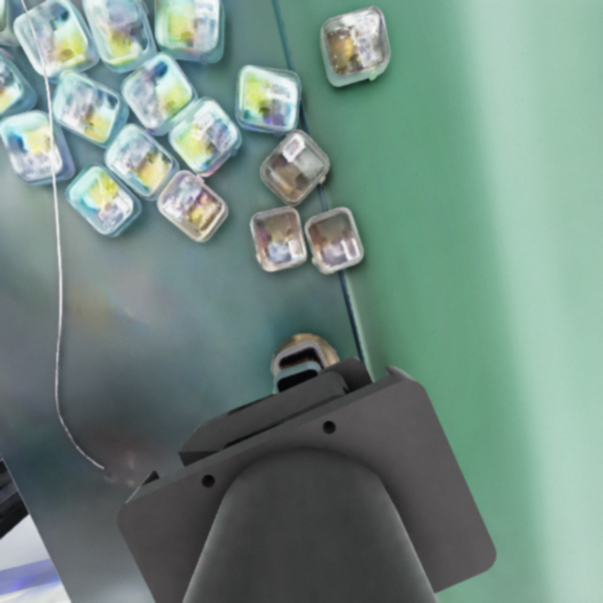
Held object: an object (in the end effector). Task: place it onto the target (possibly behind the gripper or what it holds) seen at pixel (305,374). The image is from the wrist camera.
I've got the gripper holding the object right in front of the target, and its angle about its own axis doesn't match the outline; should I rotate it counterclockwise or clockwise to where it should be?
Rotate it 6° counterclockwise.

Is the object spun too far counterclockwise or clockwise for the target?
Clockwise

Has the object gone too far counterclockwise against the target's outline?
No

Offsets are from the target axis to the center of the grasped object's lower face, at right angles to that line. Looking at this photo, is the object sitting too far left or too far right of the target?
It's sitting too far left.

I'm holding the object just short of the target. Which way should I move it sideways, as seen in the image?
Right.

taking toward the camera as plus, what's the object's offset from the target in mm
-11.8 mm
